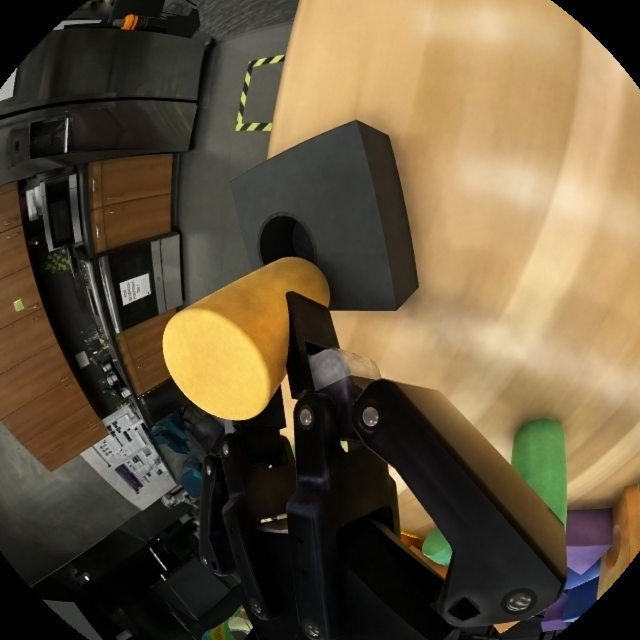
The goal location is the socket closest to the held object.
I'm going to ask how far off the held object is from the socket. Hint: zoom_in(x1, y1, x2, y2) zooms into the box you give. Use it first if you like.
zoom_in(90, 170, 420, 500)
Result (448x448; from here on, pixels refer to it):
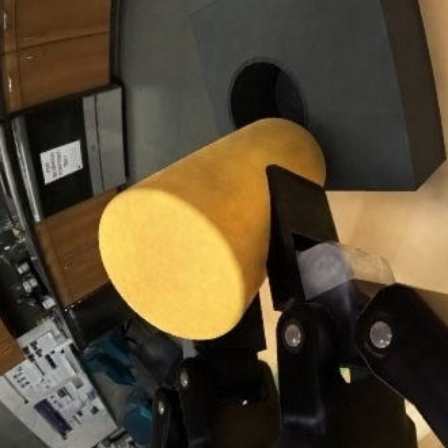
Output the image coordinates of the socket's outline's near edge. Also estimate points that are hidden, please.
(299, 93)
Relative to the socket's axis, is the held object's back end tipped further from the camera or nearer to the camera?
Nearer
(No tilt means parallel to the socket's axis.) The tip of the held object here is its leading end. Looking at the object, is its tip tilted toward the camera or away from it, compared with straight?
away
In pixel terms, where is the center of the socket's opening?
(264, 110)
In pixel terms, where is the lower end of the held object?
(277, 166)
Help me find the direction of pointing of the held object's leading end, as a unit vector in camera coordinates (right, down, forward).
[0.24, -0.38, 0.89]
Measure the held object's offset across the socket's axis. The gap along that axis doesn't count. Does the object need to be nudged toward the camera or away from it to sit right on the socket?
Away from it
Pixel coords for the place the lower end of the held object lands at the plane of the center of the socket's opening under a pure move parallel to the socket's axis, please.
(290, 160)
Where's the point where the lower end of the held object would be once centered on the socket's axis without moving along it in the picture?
(249, 114)
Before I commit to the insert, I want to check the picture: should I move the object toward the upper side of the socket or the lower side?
Move it toward the upper side in the picture.
